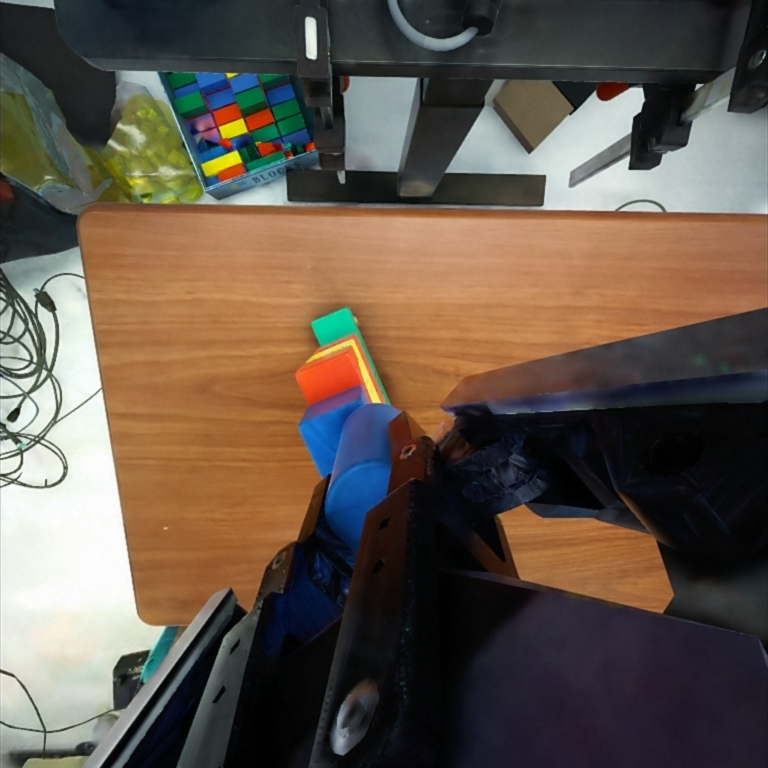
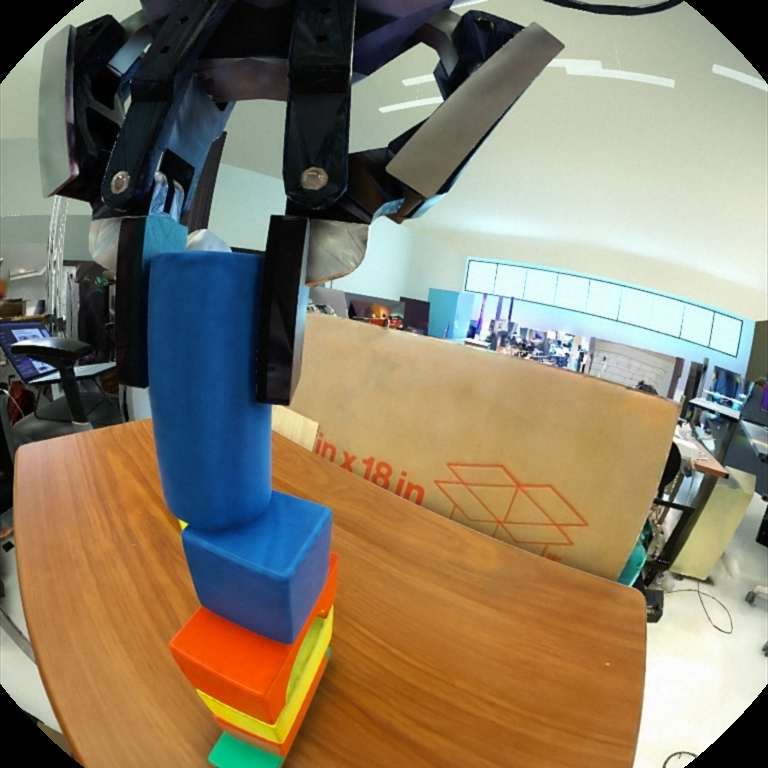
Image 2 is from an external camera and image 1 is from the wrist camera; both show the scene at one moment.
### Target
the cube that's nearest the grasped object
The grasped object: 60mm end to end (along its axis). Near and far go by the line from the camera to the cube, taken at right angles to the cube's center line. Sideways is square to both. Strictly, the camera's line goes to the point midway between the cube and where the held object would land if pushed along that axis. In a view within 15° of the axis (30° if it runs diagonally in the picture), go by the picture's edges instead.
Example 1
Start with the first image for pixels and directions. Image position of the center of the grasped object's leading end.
[376, 436]

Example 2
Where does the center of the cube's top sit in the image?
[342, 443]

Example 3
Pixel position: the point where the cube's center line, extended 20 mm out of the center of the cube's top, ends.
[338, 462]

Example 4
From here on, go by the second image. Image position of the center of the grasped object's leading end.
[217, 493]

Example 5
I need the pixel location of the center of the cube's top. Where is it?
[258, 519]

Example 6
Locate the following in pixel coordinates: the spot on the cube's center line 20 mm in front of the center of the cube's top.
[255, 449]

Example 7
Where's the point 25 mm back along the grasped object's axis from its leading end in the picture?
[211, 408]

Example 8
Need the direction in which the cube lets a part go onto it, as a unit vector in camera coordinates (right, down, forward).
[-0.14, 0.96, 0.26]

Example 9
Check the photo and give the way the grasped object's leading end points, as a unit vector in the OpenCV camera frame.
[-0.14, 0.95, 0.28]

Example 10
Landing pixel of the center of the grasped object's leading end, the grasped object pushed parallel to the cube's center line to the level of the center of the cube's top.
[218, 495]

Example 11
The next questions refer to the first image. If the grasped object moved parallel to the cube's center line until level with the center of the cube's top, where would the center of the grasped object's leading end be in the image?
[376, 436]

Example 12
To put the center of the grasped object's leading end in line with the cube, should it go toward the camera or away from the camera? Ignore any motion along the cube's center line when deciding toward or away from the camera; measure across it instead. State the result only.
Away

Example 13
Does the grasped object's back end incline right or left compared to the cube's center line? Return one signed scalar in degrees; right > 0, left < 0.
-1

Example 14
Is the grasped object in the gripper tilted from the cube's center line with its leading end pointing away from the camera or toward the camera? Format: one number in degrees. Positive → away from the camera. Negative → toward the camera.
1
